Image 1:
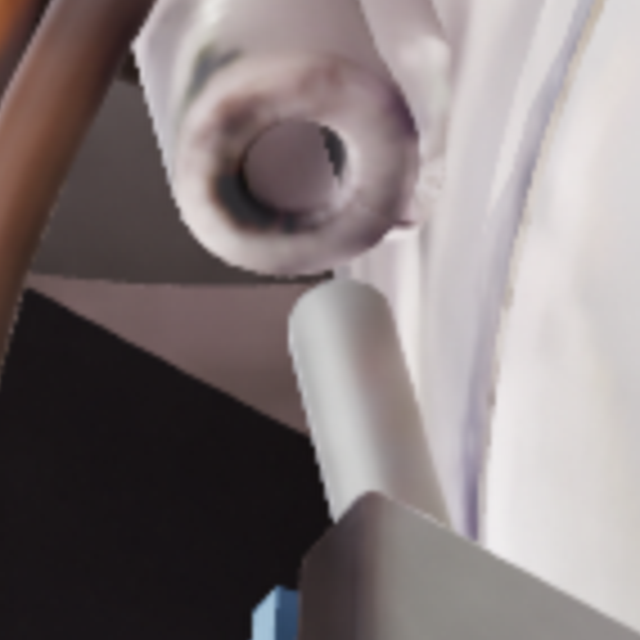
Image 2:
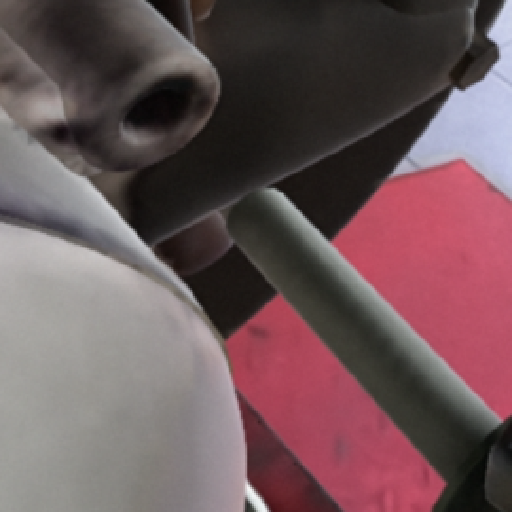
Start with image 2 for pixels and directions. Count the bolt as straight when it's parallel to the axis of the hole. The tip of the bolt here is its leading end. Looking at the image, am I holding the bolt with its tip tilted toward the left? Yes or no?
No
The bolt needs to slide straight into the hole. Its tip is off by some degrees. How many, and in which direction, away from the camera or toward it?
7 degrees, away from the camera.
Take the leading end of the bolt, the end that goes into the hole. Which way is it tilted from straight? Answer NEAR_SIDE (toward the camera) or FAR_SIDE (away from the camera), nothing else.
FAR_SIDE
